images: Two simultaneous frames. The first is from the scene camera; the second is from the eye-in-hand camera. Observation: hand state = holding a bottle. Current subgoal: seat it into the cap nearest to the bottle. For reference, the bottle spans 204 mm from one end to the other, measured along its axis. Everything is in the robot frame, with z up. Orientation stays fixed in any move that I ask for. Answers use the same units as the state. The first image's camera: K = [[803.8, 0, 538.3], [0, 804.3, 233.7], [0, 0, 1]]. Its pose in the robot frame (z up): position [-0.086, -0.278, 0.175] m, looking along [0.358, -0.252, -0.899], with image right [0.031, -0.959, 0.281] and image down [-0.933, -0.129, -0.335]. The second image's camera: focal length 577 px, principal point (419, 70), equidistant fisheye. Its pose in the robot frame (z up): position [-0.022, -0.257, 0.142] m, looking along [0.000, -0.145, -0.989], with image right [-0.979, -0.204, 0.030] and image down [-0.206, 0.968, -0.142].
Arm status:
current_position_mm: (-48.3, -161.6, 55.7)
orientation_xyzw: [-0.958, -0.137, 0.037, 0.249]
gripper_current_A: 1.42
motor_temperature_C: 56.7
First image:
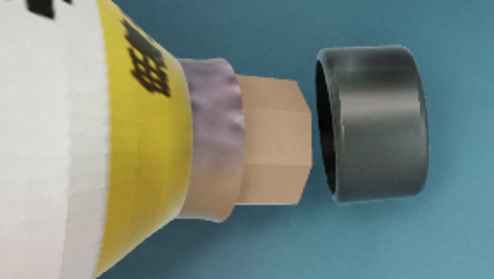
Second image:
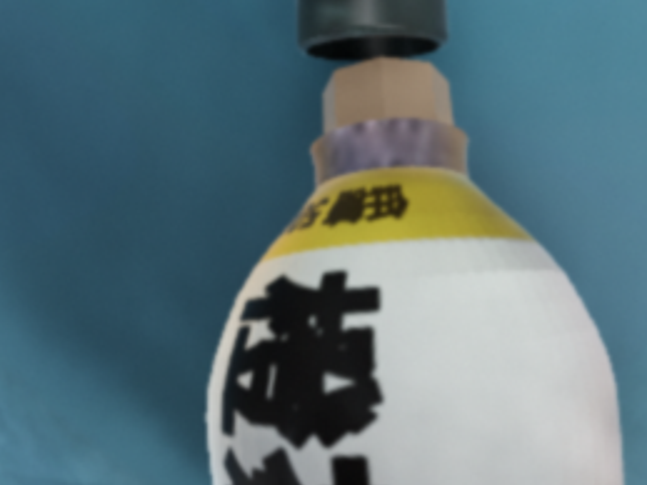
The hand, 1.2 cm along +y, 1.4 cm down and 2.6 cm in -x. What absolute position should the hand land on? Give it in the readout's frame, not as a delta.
(-74.3, -149.6, 41.7)
